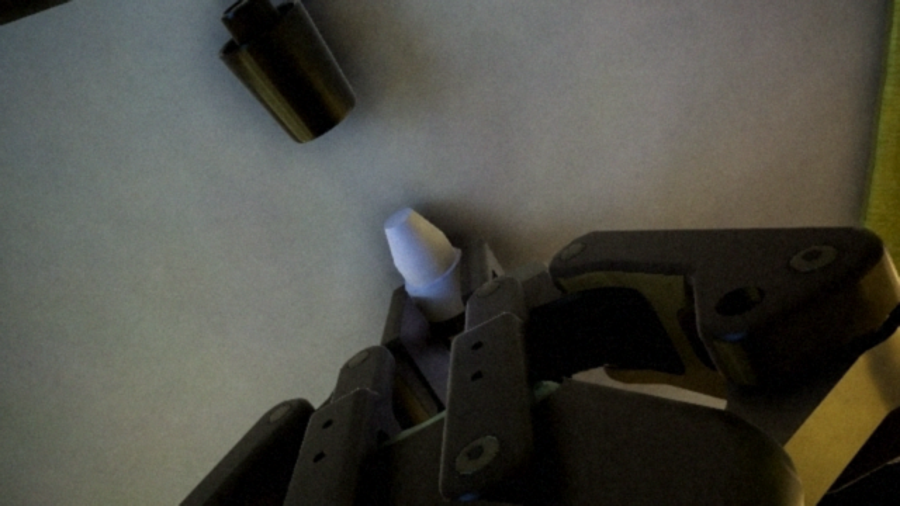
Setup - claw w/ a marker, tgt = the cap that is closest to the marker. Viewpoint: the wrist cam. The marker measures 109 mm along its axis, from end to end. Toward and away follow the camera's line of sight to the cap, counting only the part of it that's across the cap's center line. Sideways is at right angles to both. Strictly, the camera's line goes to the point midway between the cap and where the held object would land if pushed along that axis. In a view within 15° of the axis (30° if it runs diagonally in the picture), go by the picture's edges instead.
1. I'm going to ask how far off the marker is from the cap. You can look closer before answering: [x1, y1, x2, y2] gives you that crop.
[250, 0, 610, 360]
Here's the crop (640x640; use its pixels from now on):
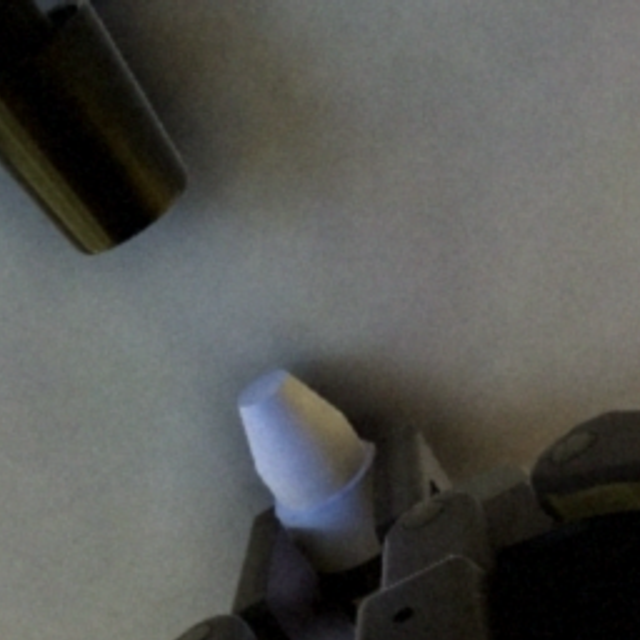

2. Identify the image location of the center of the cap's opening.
[133, 211]

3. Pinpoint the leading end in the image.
[262, 388]

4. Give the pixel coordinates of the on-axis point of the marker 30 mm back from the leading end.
[370, 545]

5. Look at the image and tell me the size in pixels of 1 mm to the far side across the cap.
2.5

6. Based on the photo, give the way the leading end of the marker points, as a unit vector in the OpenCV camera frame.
[-0.50, -0.75, -0.43]

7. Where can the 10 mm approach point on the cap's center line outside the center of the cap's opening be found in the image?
[180, 275]

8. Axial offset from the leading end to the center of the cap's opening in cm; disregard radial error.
3.1 cm

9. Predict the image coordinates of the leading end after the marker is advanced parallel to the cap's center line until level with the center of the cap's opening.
[128, 205]

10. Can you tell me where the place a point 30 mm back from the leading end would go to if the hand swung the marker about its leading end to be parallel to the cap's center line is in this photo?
[367, 531]

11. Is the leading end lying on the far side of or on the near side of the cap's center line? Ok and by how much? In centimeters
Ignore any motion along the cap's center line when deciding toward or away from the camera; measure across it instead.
Far side, 0.3 cm

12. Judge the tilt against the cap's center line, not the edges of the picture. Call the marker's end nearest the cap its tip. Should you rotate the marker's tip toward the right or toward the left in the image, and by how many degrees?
Toward the left, 2°

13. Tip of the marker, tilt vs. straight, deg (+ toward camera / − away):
-6°

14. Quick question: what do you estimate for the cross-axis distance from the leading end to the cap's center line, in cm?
0.3 cm
